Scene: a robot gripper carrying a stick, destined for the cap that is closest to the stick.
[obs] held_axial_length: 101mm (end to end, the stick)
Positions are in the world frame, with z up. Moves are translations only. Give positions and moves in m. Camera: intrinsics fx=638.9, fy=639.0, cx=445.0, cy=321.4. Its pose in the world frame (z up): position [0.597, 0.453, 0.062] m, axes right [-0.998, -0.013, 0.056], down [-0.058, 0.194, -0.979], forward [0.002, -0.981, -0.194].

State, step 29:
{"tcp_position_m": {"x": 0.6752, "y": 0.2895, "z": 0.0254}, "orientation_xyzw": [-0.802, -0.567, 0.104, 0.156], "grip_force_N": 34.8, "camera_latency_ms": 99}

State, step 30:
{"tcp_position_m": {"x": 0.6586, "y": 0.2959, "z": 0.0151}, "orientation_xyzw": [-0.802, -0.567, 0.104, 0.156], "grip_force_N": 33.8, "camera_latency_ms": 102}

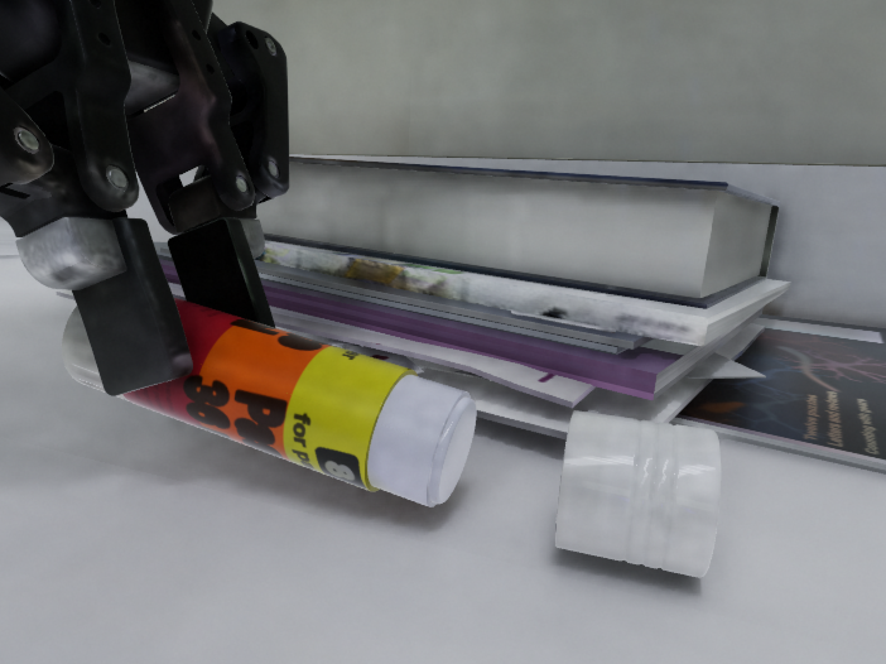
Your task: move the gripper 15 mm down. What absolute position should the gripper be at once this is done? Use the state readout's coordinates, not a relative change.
{"x": 0.6586, "y": 0.2959, "z": 0.0001}
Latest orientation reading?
[-0.802, -0.567, 0.104, 0.156]
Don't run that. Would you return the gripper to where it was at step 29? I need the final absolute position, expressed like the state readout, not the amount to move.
{"x": 0.6752, "y": 0.2895, "z": 0.0254}
